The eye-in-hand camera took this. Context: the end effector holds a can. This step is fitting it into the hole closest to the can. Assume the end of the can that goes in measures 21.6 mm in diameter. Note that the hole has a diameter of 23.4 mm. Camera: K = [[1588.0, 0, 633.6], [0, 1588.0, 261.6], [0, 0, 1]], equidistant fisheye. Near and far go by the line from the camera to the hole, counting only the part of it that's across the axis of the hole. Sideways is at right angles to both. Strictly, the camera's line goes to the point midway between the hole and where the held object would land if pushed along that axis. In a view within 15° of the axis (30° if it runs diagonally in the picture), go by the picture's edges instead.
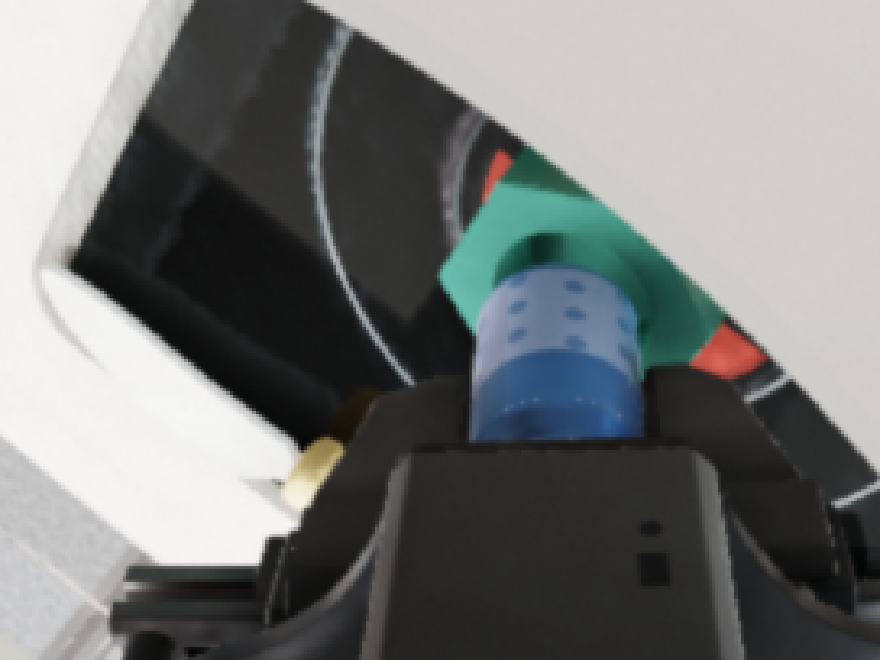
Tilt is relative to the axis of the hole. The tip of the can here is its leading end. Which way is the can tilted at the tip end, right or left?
Left
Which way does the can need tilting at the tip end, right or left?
Right
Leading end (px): (557, 325)
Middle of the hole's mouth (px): (571, 305)
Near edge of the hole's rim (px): (608, 249)
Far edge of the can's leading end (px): (524, 382)
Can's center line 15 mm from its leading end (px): (557, 395)
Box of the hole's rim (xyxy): [493, 231, 652, 375]
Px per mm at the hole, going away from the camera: 5.5
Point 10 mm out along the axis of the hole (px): (544, 346)
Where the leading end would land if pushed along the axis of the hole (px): (569, 306)
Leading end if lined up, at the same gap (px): (558, 324)
